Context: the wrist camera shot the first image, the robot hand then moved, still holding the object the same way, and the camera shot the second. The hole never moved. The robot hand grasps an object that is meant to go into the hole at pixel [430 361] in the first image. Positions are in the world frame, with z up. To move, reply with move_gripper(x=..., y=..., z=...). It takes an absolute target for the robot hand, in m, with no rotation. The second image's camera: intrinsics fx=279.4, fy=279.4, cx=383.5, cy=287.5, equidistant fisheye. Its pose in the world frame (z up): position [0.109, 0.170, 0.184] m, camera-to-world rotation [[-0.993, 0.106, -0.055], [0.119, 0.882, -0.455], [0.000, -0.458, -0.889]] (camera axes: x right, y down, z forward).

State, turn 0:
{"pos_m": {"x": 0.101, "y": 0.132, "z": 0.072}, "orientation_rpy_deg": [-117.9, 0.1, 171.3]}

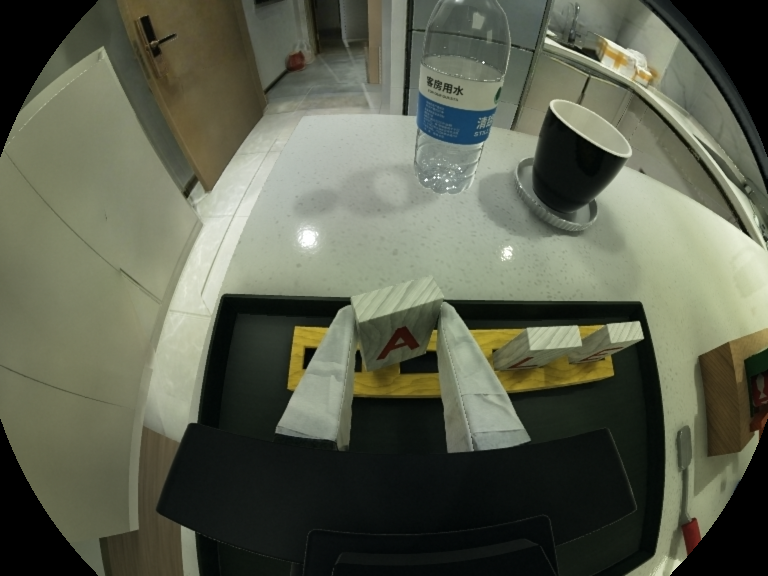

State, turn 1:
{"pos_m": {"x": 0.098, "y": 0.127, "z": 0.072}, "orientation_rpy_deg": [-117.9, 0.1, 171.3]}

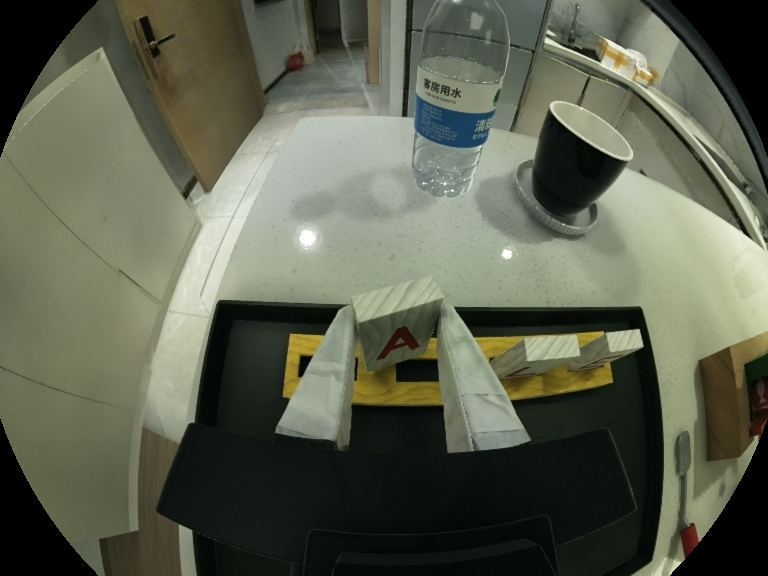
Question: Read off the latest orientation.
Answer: [-117.9, 0.1, 171.3]
